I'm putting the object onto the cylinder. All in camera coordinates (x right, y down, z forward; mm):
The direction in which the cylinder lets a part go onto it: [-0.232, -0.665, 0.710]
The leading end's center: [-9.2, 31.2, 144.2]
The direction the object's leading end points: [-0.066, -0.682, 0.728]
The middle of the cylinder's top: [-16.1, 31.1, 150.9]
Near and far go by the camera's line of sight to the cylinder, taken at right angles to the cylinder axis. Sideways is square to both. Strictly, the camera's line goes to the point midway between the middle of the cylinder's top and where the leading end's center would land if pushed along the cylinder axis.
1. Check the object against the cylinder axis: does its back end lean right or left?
Left
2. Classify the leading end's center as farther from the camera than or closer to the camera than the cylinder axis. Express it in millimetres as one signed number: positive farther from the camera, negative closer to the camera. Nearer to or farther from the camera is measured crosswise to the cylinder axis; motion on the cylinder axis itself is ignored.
-4
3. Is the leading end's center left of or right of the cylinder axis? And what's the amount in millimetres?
6 mm right
